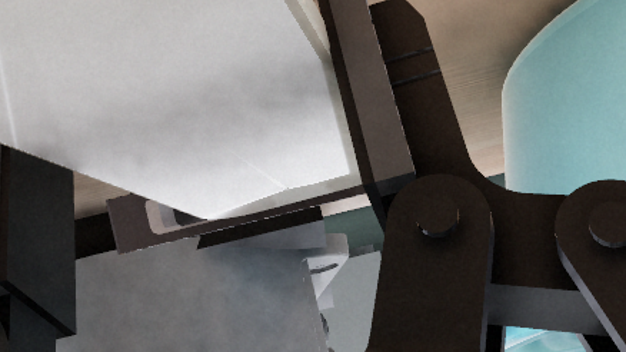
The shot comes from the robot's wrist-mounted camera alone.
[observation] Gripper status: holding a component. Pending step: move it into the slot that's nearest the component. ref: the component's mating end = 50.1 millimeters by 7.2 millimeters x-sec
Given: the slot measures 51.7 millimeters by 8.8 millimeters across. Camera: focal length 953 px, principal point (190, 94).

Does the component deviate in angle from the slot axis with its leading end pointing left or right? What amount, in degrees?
Right, 9 deg
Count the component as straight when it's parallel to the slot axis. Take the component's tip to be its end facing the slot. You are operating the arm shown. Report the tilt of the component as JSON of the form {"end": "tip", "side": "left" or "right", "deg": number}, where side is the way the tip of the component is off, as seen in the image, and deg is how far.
{"end": "tip", "side": "right", "deg": 9}
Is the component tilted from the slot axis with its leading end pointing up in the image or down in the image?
Down
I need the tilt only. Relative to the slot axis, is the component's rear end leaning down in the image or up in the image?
Up
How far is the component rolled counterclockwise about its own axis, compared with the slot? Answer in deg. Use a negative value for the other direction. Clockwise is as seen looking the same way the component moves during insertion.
0
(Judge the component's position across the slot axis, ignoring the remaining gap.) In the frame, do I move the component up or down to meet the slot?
down
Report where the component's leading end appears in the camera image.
(300, 187)
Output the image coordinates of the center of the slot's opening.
(250, 192)
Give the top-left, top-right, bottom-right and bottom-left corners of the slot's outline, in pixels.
(156, 199), (338, 153), (347, 185), (164, 230)
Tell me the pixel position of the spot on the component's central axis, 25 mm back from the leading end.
(281, 173)
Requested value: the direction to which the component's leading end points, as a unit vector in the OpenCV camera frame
[0.29, 0.22, 0.93]
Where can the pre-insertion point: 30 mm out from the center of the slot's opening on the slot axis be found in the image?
(242, 192)
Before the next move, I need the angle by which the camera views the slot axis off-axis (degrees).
4 deg
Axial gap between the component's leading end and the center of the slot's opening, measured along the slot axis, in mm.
Unclear when looking along the axis: about 0 to 25 mm. A look from the side would help.
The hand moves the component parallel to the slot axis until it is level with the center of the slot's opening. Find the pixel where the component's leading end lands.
(301, 187)
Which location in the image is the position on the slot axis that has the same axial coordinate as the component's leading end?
(246, 192)
